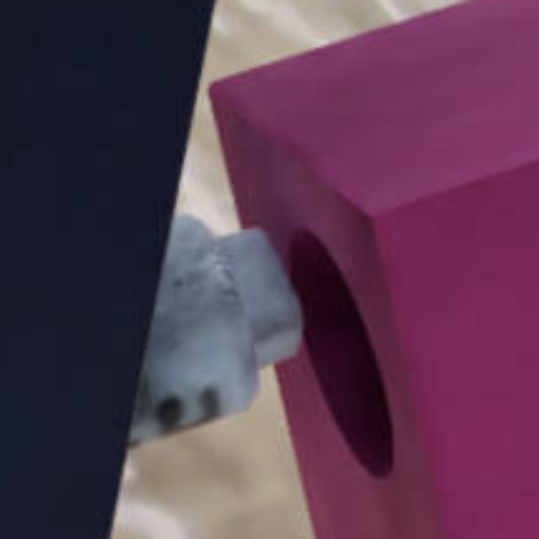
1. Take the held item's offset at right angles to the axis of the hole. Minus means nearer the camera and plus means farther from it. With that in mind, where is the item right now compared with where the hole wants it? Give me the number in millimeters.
+3 mm
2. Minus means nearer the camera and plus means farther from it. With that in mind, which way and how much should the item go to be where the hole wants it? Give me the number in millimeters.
-3 mm
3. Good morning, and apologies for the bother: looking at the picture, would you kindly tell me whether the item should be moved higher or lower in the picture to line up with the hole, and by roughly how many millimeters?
Lower, by 5 mm
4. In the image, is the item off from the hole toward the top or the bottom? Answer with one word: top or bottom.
top
